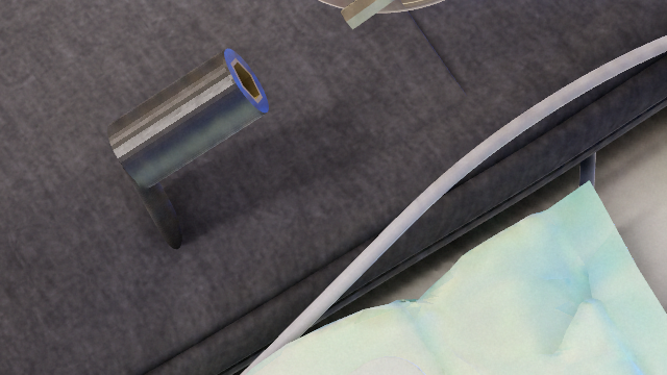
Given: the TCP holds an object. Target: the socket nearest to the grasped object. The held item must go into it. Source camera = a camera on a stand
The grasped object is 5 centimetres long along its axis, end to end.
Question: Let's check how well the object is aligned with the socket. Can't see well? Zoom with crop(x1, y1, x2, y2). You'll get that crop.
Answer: crop(200, 0, 400, 200)
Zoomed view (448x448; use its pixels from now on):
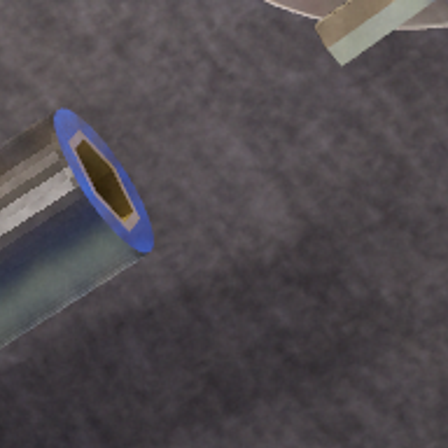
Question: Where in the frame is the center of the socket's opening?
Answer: (104, 180)
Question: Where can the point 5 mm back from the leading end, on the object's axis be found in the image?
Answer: (369, 16)
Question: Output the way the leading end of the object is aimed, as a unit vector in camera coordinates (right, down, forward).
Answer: [-0.80, 0.55, 0.22]
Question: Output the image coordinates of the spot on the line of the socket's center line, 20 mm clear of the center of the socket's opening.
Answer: (266, 75)
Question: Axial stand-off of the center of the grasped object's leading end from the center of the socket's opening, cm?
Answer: 2.6 cm
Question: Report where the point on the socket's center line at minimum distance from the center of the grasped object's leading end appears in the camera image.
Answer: (319, 42)
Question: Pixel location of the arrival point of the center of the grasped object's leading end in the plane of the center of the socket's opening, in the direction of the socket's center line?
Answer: (115, 182)
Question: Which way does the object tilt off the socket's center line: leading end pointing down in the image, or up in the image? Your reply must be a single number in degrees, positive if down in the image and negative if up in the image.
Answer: +2
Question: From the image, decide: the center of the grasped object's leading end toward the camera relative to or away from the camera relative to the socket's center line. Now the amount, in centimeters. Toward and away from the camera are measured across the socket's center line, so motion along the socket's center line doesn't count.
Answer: 0.3 cm away
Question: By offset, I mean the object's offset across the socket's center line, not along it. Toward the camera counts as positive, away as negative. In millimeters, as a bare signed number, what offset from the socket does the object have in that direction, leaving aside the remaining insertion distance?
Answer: -3
